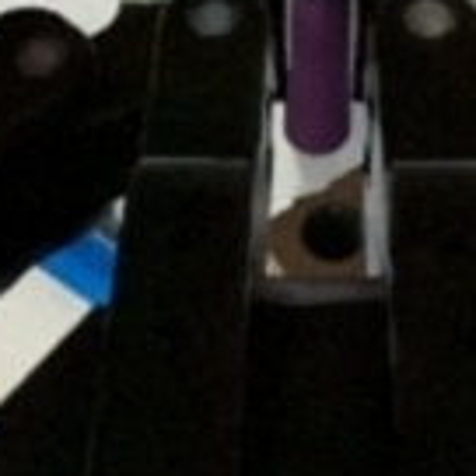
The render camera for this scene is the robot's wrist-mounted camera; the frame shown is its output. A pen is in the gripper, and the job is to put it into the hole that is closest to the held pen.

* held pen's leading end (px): (315, 182)
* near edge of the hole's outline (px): (339, 259)
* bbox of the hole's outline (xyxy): [302, 204, 363, 260]
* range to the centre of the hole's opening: 25.4 cm
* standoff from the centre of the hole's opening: 28.5 mm
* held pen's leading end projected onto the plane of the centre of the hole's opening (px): (330, 244)
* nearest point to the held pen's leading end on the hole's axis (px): (318, 169)
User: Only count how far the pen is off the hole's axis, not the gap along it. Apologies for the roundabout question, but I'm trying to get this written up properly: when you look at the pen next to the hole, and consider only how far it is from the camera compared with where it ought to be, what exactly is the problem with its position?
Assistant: It's too close to the camera
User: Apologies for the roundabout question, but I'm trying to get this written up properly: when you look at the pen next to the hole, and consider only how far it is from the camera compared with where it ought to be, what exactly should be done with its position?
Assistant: Move it farther from the camera
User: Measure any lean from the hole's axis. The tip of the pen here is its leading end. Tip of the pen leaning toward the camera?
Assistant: Yes
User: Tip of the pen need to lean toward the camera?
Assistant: No
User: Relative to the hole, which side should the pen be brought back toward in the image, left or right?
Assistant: Right
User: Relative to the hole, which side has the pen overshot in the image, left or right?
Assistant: Left
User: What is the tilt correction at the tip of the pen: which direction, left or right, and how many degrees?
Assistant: Right, 8°
